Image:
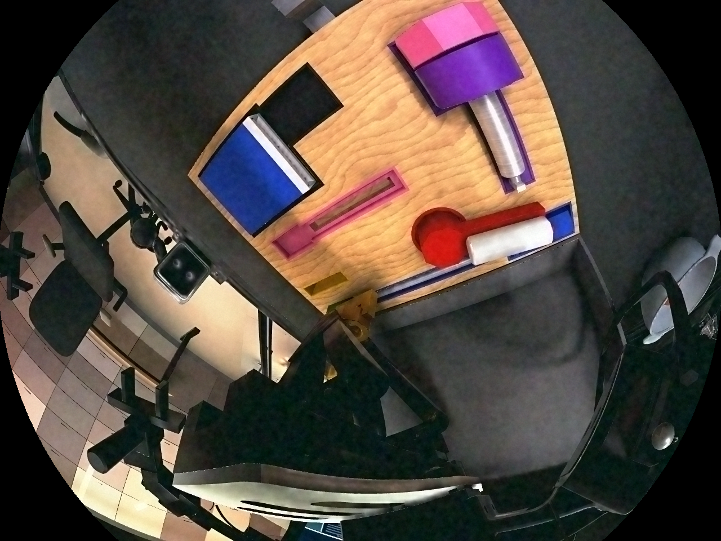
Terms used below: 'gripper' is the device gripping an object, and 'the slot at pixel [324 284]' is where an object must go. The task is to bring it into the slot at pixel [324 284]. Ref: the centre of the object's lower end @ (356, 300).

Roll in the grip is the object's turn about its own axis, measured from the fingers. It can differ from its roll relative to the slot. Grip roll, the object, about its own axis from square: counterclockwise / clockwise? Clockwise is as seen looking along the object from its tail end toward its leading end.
Counterclockwise
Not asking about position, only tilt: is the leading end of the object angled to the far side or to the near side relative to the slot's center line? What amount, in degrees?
0°
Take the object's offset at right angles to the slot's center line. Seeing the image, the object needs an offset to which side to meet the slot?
The left
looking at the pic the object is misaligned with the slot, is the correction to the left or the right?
to the left
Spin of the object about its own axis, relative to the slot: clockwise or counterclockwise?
Counterclockwise
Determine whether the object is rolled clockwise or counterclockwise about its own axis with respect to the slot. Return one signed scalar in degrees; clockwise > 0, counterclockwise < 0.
-6
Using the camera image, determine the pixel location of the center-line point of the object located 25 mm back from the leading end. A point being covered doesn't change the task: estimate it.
(349, 328)
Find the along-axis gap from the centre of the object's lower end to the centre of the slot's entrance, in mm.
9.9 mm
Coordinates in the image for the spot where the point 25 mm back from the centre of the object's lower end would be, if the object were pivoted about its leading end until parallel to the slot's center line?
(350, 328)
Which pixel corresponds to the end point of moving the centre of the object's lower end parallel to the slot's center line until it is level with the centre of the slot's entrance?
(358, 291)
